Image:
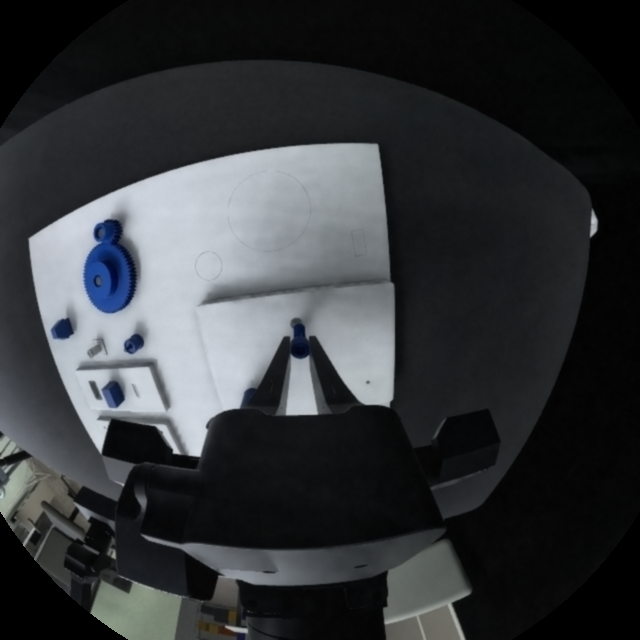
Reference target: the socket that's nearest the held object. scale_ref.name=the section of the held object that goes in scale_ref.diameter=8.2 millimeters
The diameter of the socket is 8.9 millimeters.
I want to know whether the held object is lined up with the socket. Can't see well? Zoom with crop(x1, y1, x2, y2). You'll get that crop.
crop(240, 270, 340, 370)
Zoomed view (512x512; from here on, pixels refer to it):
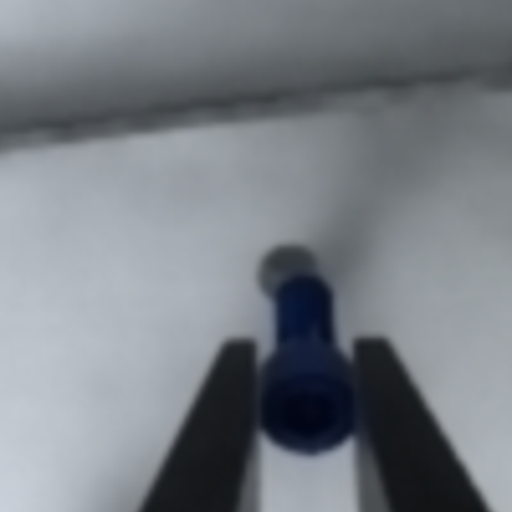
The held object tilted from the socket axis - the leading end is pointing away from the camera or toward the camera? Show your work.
Leading end at (303, 297)
20 mm back along its center line: (306, 376)
If it were straight, that would be at (304, 346)
The difference has a component of 31.1 px away from the camera
At about 7.27 px/mm, that's 31.1 / 7.27 = 4.3 mm
Its back end leans asin(4.3 / 20) = 12° that way, so its leading end points toward the camera
Answer: toward
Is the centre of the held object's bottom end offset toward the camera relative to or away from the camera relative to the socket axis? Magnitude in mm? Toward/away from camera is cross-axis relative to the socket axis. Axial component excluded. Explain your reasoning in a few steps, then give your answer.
Leading end at (303, 297), socket at (290, 275)
Gap along the axis ≈ 2.0 mm
Pushed straight in, it lands at (302, 292)
Its miss has a component of 17.3 px away from the camera
Scale that way ≈ 6.66 px/mm
Offset = 17.3 / 6.66 = 2.6 mm
Answer: away, 2.6 mm
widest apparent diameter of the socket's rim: 63 px
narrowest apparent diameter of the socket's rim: 60 px
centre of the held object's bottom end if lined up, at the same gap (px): (290, 279)
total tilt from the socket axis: 12°
